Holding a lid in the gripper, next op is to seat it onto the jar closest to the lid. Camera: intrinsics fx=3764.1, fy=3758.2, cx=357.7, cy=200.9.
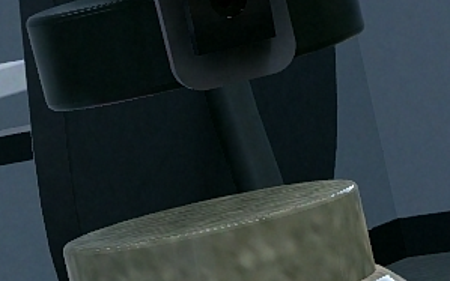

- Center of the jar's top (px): [209, 213]
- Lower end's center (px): [207, 70]
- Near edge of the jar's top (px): [212, 228]
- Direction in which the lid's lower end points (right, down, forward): [0.24, 0.96, 0.11]
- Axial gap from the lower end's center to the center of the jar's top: 24.4 mm
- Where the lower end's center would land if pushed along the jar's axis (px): [236, 198]
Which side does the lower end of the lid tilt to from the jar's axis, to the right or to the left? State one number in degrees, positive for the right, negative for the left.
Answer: +2
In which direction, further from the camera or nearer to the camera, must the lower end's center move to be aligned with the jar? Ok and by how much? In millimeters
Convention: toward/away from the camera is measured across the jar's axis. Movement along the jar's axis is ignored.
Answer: Can't tell exactly from this view: probably between 22.0 mm nearer and 10.0 mm nearer. A closer look or another angle would help.
